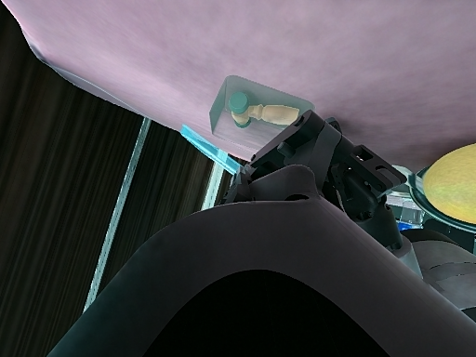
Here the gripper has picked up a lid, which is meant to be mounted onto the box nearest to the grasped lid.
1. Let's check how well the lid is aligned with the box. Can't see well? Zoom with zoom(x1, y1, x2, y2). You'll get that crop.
zoom(60, 0, 340, 280)
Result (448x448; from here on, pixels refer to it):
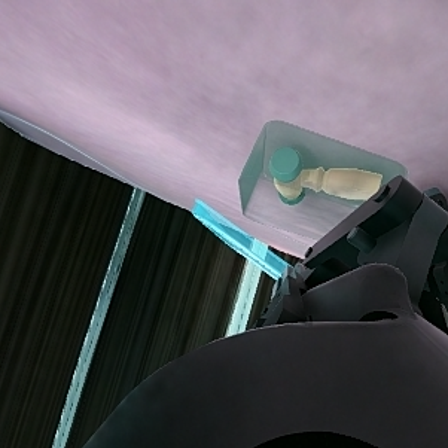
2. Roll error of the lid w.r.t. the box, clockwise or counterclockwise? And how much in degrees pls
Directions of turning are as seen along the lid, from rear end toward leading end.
10 degrees counterclockwise
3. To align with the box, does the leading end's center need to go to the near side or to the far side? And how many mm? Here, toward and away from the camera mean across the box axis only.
Unclear from this view: probably between 10.0 mm to the near side and 7.0 mm to the far side. A closer look or another angle would help.
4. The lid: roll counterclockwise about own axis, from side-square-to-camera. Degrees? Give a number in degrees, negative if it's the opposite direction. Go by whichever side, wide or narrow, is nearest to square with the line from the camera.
9
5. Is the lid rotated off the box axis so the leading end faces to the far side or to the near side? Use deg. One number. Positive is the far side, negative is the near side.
-1
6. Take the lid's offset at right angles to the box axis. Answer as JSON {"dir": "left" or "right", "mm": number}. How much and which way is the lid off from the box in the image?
{"dir": "left", "mm": 23.9}
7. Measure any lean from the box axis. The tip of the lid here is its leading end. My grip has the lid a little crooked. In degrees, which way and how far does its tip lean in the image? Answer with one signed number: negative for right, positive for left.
-22°
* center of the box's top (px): (312, 221)
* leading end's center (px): (274, 262)
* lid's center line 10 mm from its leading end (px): (268, 271)
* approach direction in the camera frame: [0.25, -0.97, 0.05]
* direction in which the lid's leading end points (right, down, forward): [0.59, -0.81, 0.03]
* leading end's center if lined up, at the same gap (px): (300, 268)
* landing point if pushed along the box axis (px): (286, 217)
